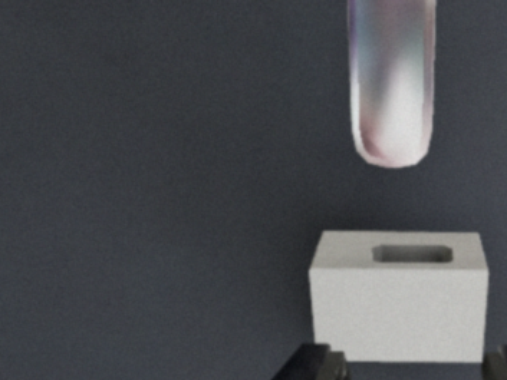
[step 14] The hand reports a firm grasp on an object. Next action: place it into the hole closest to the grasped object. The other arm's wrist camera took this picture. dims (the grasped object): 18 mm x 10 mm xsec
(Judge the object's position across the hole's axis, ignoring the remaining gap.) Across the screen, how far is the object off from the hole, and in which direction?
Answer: 5 mm to the left

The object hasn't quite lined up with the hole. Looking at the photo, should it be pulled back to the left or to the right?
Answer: It should be pulled back to the right.

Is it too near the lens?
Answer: Yes

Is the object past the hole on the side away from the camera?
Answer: No

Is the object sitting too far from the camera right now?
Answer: No
